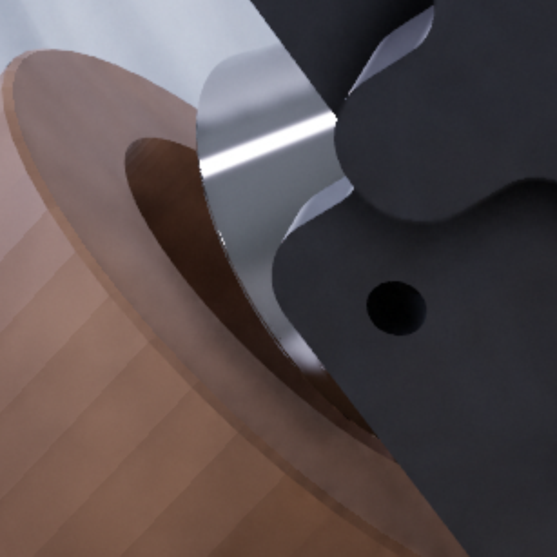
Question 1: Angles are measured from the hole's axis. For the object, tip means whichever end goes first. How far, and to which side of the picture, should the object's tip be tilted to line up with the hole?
14° to the right
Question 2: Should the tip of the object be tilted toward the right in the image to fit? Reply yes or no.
yes
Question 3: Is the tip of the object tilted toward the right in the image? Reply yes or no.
no
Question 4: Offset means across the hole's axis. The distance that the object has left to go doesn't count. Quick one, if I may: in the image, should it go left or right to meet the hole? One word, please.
right
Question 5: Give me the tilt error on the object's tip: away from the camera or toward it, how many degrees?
Away from the camera, 13°
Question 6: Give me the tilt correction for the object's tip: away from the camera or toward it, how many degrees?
Toward the camera, 13°
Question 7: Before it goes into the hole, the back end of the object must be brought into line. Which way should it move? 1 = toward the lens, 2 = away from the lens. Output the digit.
2
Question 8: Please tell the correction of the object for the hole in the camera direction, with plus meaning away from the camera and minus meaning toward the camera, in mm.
+6 mm
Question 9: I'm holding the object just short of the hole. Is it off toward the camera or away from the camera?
It's off toward the camera.
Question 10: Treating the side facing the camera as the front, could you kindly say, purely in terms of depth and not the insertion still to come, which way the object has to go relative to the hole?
Toward the back
